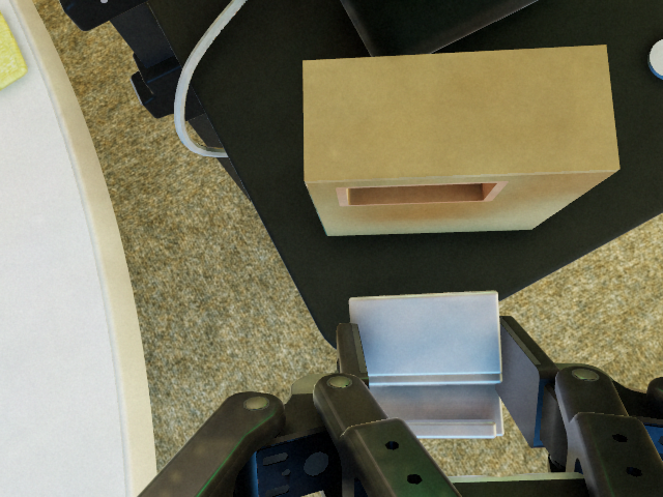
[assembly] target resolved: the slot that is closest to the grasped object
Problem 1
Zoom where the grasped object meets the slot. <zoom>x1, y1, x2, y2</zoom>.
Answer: <zoom>130, 30, 520, 420</zoom>
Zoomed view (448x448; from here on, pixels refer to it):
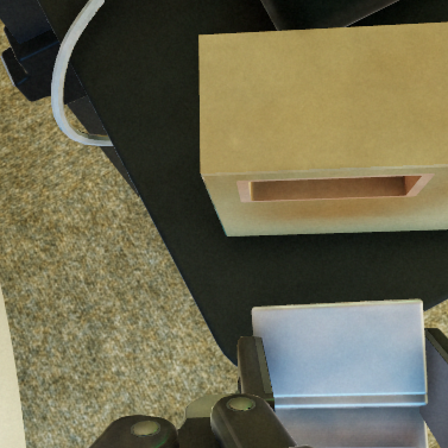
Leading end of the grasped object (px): [335, 305]
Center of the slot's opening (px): [330, 189]
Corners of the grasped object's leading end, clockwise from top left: [250, 306], [422, 297], [415, 304], [261, 311]
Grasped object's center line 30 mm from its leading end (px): [342, 420]
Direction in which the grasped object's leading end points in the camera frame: [-0.03, -0.98, 0.17]
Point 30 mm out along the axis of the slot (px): [336, 300]
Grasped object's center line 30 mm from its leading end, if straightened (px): [341, 420]
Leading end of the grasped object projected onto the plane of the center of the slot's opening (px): [330, 192]
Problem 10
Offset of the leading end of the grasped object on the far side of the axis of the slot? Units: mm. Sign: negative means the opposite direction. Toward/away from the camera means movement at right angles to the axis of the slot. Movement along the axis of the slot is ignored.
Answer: 4
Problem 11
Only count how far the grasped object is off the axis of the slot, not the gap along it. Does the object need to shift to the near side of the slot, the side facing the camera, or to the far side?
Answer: near
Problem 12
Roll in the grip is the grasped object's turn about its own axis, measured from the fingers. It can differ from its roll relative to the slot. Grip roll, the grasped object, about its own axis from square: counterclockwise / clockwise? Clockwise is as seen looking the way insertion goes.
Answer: Counterclockwise
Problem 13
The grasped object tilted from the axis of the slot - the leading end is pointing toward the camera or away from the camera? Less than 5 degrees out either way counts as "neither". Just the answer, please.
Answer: neither
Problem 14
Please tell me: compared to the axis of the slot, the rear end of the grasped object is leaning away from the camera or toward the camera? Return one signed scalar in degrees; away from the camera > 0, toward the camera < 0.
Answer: 0
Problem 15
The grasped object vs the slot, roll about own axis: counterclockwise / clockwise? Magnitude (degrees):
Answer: Counterclockwise, 7 degrees
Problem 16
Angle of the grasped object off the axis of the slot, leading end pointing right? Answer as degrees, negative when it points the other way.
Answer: -1
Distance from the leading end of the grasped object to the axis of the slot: 4 mm
